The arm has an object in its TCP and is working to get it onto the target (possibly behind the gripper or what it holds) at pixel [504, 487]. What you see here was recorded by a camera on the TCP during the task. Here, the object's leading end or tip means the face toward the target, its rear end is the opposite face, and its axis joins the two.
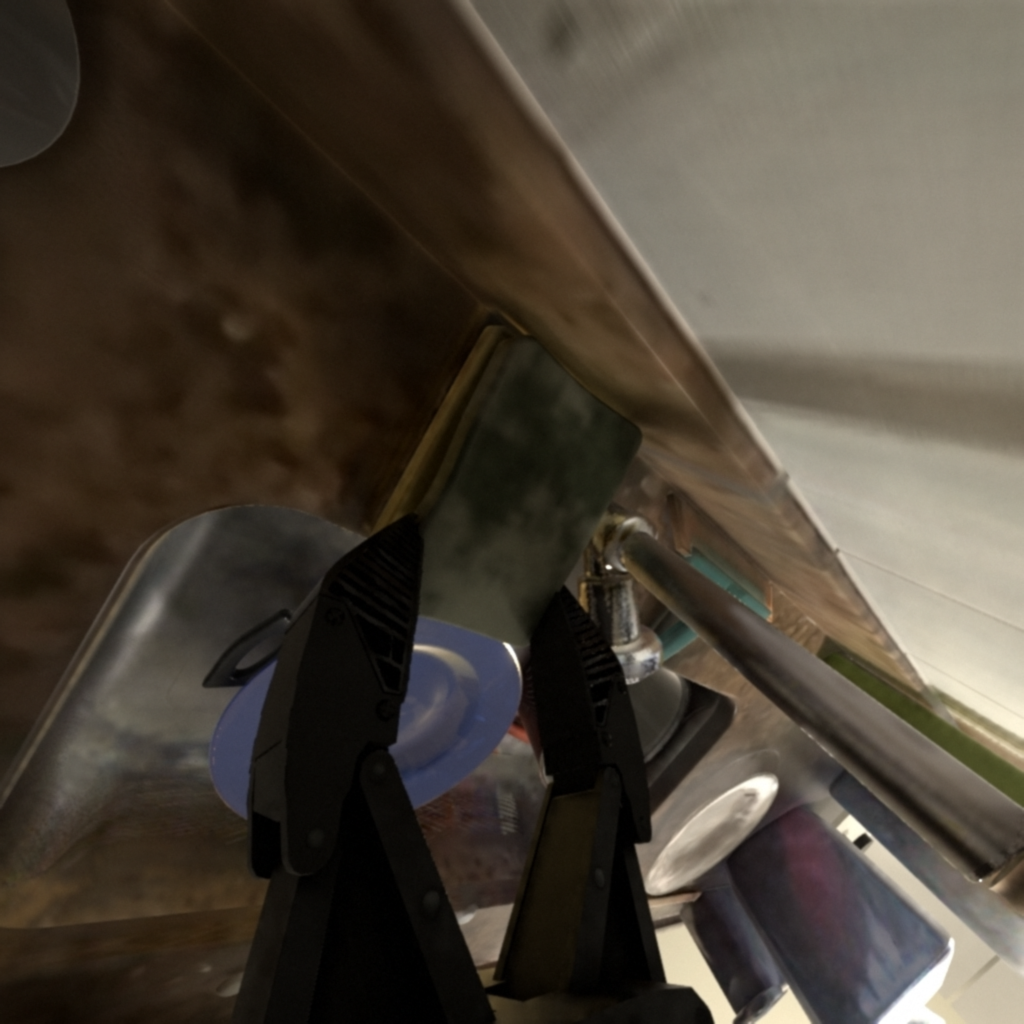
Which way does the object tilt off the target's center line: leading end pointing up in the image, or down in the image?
Down
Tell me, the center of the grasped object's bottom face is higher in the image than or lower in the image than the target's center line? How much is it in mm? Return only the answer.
Lower, 1.0 mm
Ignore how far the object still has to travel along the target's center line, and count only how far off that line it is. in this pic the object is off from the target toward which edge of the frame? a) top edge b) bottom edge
b
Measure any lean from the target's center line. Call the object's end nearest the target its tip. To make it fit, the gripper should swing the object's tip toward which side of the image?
Right
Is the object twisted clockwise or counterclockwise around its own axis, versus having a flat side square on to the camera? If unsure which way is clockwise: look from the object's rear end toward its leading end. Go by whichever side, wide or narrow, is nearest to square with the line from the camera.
Counterclockwise
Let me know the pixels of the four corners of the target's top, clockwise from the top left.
(501, 321), (625, 422), (506, 604), (367, 560)
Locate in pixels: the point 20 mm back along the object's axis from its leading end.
(527, 513)
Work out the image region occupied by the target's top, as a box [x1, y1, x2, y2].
[367, 321, 625, 604]
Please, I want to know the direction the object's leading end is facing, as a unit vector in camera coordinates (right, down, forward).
[-0.43, -0.29, 0.86]
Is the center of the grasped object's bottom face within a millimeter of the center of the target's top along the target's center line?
No
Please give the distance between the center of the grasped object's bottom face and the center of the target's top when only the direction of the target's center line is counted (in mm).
11.4 mm
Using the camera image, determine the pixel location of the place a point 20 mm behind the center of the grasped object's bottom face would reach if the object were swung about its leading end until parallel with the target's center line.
(525, 519)
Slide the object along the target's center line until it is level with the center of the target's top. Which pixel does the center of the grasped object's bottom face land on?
(497, 490)
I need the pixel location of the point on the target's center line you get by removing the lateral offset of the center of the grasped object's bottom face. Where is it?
(514, 496)
